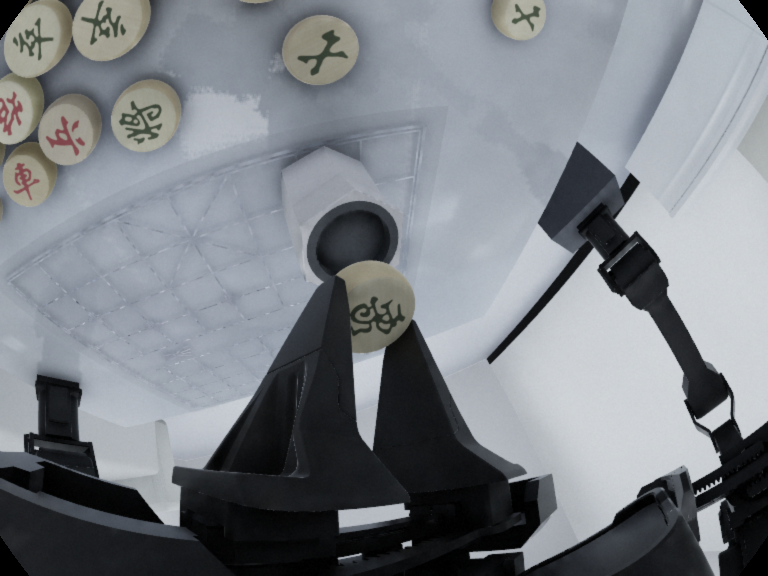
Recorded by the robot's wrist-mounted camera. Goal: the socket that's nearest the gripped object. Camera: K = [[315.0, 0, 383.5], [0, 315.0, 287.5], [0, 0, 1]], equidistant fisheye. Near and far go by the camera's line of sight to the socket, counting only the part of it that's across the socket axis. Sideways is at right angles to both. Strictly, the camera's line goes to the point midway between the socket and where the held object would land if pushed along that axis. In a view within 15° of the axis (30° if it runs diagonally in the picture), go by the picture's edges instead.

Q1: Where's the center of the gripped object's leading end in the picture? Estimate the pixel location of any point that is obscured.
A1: (361, 299)
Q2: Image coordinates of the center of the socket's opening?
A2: (354, 246)
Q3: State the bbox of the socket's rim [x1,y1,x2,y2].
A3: [316, 210, 390, 280]
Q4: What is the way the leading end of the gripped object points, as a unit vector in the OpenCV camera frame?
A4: [-0.43, -0.49, 0.76]
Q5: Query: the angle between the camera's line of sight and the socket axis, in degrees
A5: 33
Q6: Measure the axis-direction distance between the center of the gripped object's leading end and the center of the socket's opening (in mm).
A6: 36
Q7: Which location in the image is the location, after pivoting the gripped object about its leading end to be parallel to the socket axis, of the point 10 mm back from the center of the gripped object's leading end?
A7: (370, 314)
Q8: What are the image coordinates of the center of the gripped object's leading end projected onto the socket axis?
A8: (383, 287)
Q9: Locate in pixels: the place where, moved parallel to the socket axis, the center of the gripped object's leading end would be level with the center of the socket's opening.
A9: (336, 256)
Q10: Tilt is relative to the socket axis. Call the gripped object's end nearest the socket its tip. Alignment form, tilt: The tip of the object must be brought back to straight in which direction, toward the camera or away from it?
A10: The tip must be brought back 2° toward the camera.
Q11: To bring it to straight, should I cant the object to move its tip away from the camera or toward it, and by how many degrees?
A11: Tip toward the camera, 2°
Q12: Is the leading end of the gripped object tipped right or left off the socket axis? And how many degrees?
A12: 4° left
